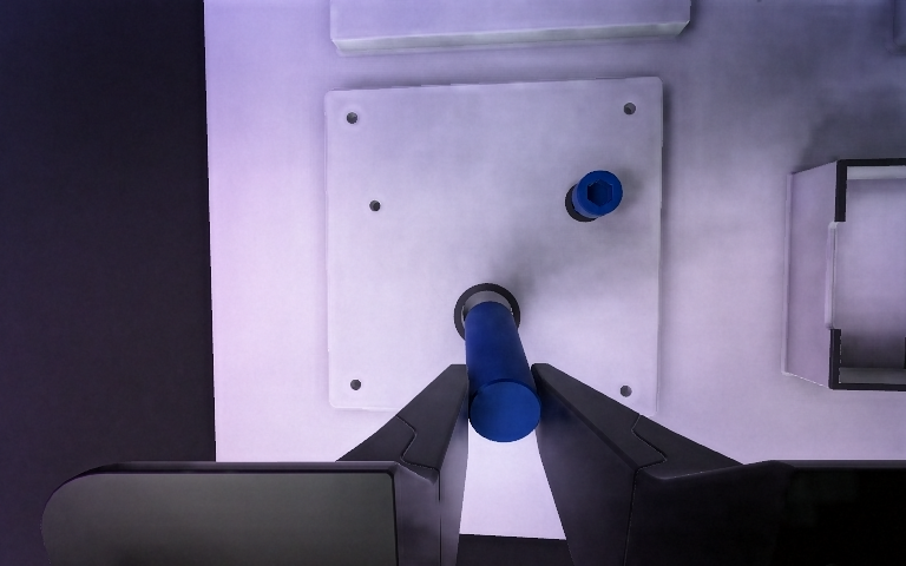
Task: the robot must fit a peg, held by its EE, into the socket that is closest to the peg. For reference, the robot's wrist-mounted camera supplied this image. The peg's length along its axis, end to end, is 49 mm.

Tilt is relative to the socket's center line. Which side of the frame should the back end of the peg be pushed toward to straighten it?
Left

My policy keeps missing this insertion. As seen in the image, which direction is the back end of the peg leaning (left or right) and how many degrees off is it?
Right, 4 degrees

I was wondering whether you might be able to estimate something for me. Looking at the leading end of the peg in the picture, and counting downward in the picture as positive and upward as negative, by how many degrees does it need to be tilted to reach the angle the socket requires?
+15°

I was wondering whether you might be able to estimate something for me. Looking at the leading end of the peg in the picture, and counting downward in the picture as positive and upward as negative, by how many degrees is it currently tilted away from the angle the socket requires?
-15°

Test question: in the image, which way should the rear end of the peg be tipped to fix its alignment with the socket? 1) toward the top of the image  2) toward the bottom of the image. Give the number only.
1

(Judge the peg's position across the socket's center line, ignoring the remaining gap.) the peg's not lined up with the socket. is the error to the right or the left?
to the right

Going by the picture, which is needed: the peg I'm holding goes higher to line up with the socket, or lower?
higher

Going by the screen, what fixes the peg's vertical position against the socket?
Bring it higher

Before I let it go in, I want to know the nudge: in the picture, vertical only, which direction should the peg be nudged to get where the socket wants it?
Up
